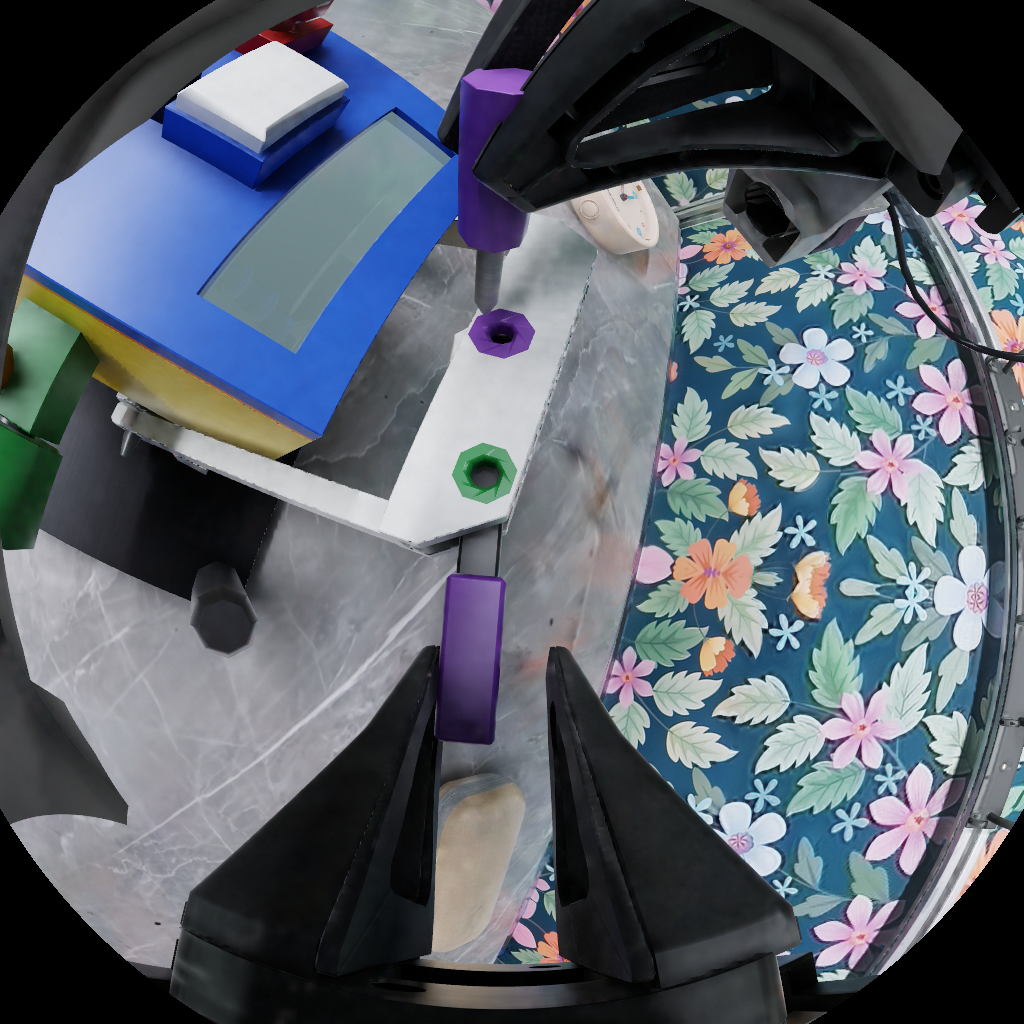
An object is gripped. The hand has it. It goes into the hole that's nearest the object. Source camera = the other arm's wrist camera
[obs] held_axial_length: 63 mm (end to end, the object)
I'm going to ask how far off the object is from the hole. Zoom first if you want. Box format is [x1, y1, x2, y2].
[380, 220, 550, 390]
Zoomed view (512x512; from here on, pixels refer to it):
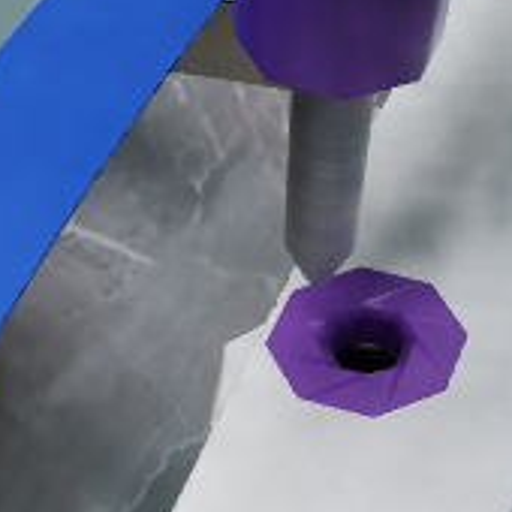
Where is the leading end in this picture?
(317, 274)
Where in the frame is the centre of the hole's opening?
(367, 338)
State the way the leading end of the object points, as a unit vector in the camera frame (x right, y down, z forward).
[-0.10, 0.16, 0.98]
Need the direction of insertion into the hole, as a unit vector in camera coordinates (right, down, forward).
[-0.02, 0.25, 0.97]
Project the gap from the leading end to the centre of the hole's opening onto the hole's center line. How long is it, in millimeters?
7.2 mm
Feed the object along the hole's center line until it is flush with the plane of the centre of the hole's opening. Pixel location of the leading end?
(319, 326)
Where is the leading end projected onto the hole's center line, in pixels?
(367, 286)
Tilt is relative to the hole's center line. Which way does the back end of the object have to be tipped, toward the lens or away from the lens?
Away from the lens
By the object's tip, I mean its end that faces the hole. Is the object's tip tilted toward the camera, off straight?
No.
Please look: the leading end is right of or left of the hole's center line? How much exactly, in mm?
left, 4.3 mm
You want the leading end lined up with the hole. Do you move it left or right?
right
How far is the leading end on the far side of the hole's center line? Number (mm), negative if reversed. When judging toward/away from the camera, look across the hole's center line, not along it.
1.6
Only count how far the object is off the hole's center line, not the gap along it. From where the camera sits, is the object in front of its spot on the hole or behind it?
behind
